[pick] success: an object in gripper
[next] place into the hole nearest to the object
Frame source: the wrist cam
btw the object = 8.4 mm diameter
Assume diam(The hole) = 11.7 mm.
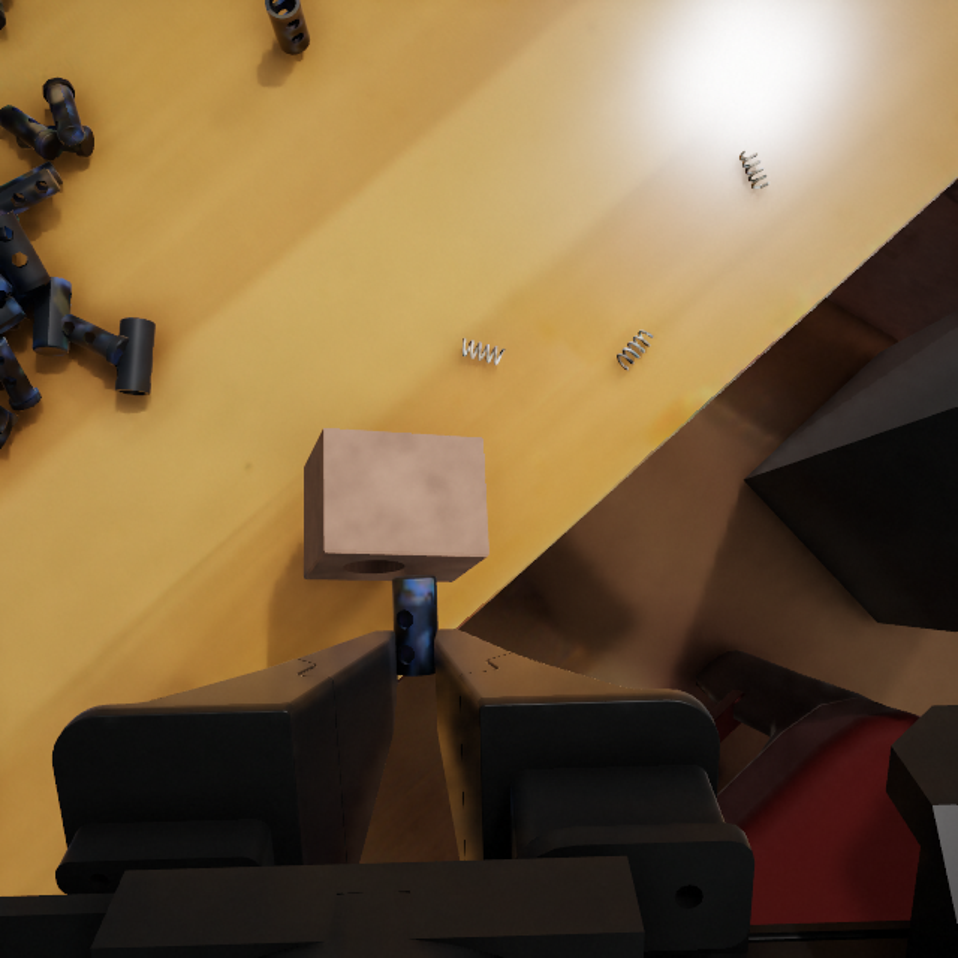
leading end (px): (414, 576)
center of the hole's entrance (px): (373, 567)
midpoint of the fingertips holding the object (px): (421, 648)
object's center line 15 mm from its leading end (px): (416, 656)
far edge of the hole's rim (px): (374, 573)
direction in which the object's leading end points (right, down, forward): [-0.03, -1.00, 0.00]
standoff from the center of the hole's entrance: 2.3 mm
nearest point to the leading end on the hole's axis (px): (373, 579)
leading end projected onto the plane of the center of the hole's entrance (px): (413, 564)
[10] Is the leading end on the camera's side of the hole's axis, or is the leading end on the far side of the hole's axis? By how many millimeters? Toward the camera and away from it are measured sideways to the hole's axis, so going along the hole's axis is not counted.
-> camera's side, 1.0 mm
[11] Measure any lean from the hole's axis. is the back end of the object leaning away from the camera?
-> yes
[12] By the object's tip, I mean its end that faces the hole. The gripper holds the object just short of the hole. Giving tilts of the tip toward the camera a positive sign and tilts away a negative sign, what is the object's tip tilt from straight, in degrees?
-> +17°
